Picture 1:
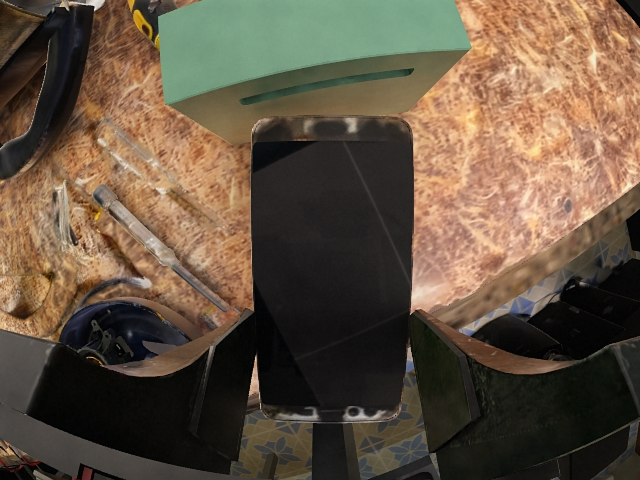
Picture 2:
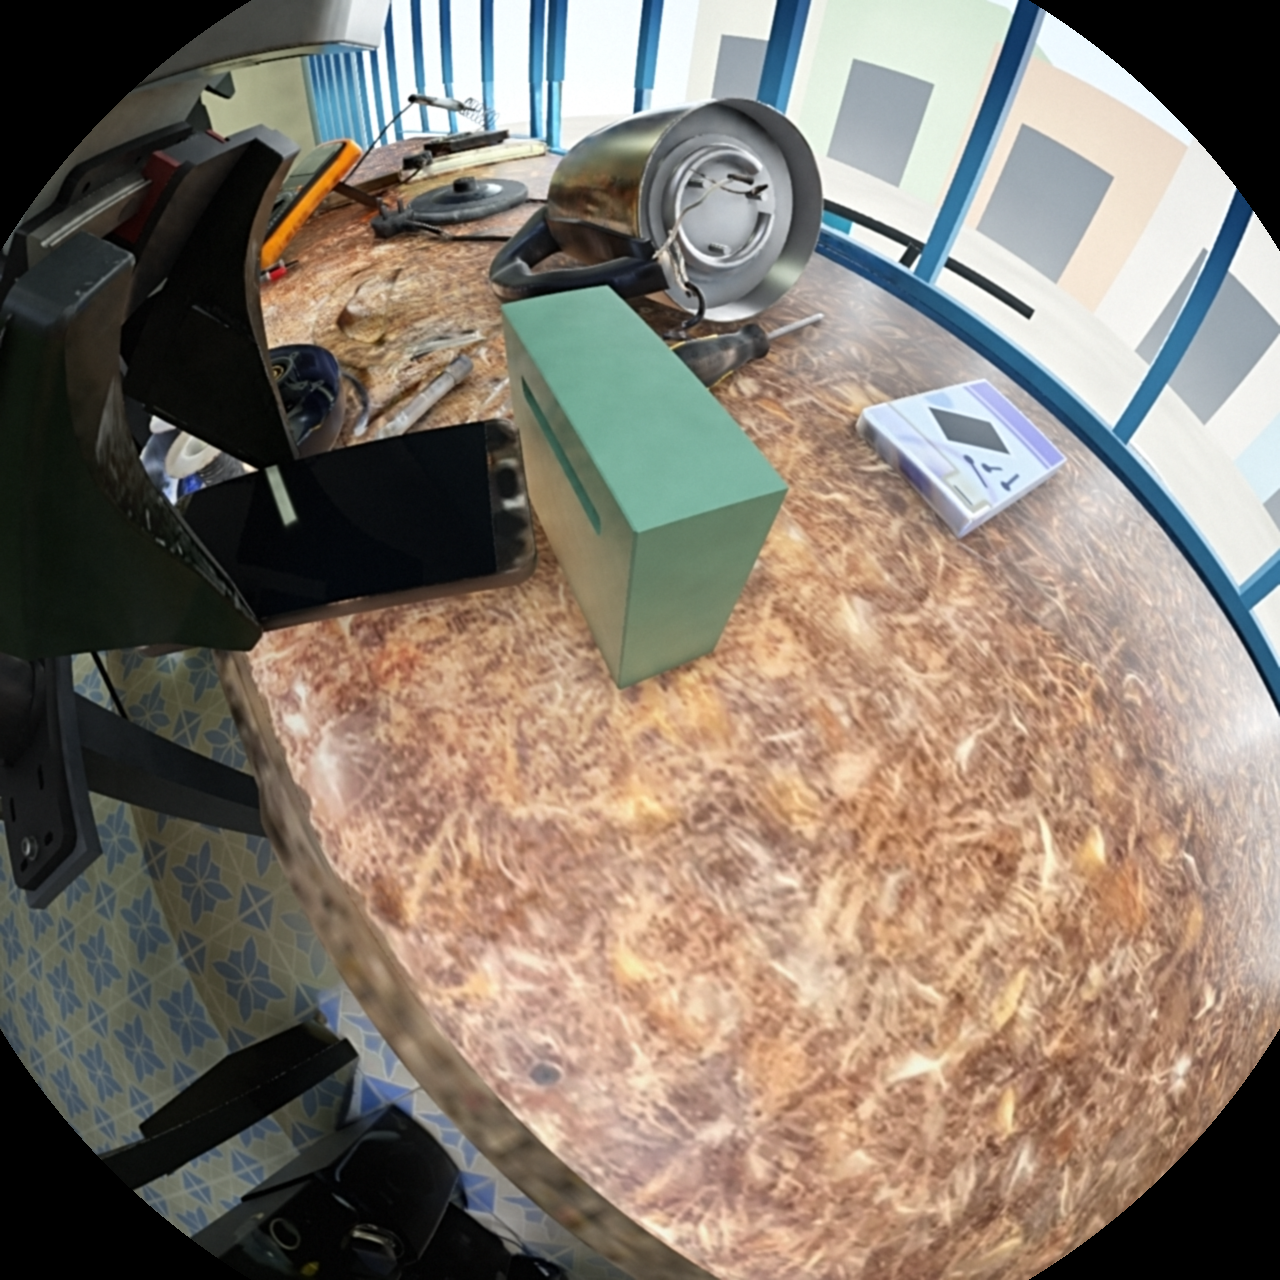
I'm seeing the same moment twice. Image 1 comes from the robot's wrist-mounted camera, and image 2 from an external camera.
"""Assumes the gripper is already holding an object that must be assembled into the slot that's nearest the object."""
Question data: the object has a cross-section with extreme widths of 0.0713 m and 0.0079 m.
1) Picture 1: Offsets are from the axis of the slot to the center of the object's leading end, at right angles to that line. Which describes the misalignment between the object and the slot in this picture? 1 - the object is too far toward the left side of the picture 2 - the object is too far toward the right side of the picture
1

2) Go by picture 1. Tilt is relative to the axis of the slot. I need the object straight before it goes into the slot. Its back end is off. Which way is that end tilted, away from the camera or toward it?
Toward the camera.

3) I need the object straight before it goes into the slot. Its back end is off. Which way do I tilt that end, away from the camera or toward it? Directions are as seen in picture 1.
Away from the camera.

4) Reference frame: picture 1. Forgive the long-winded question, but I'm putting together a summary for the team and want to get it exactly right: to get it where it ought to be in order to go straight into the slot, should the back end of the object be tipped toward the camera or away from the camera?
Away

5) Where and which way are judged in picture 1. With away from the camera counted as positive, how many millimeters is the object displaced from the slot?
15.0 mm

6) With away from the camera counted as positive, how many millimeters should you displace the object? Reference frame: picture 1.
-15.0 mm

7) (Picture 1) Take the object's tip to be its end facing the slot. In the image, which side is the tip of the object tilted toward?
Right
